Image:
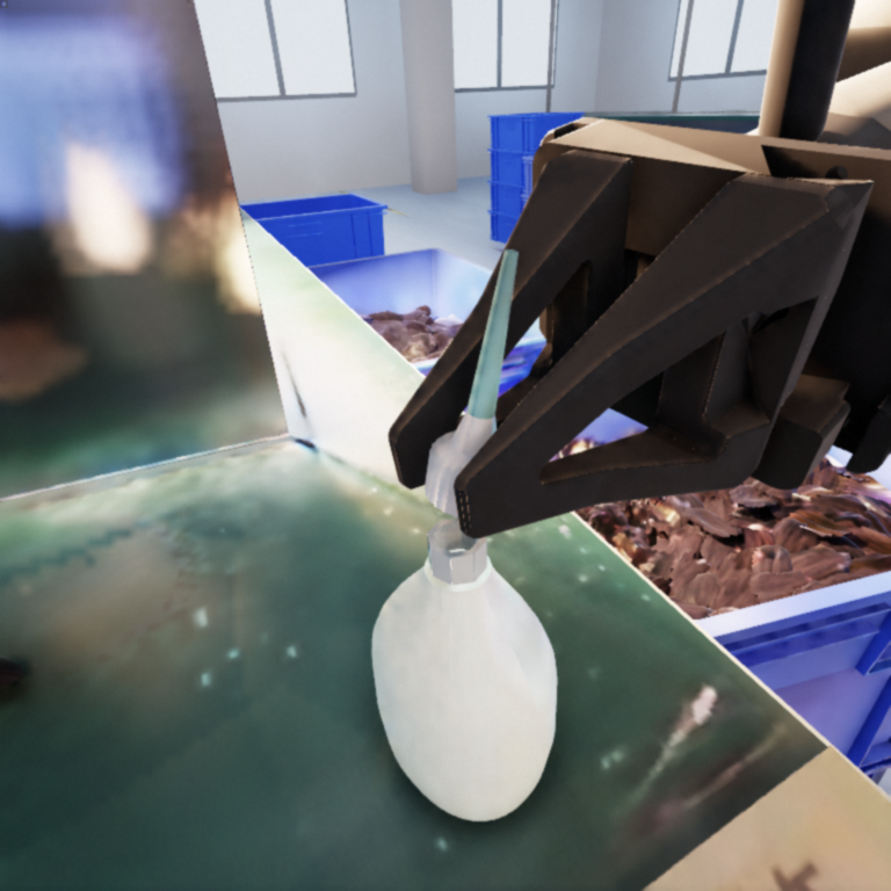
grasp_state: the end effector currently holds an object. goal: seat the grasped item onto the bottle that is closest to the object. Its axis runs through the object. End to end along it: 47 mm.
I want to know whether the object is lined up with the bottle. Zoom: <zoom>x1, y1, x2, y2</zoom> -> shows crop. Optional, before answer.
<zoom>310, 310, 610, 610</zoom>
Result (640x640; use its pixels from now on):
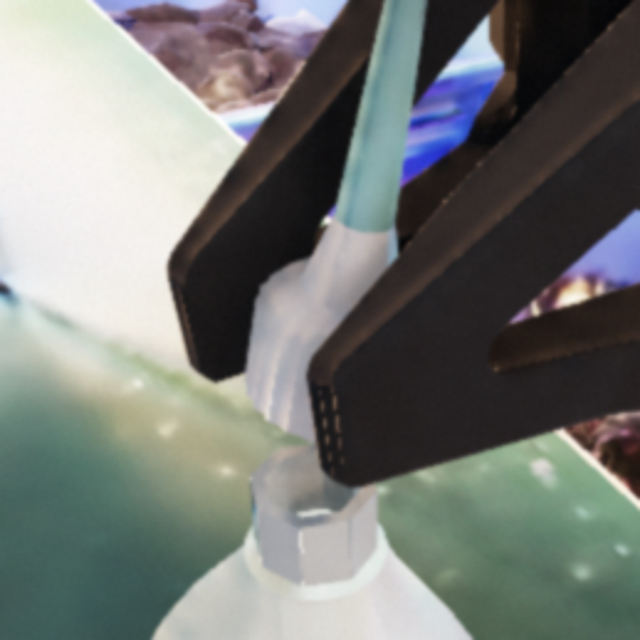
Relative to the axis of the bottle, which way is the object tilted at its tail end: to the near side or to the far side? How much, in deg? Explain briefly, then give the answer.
If it were straight, the object would be seen about 53° from end-on
It's seen about 55° from end-on
Its tail end leans 55 - 53 = 2° to the far side, so its lower end points to the near side
Final answer: far side, 2°
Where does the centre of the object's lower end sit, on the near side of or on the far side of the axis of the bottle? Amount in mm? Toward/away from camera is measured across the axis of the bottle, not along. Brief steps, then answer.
Lower end at (331, 393), bottle at (313, 483)
Gap along the axis ≈ 9.6 mm
Pushed straight on, it lands at (333, 472)
Its miss has a component of 9.7 px to the far side
Scale that way ≈ 6.91 px/mm
Offset = 9.7 / 6.91 = 1.4 mm
Final answer: far side, 1.4 mm
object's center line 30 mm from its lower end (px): (388, 91)
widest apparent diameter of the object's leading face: 176 px
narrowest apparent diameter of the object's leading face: 102 px
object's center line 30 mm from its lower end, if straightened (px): (322, 91)
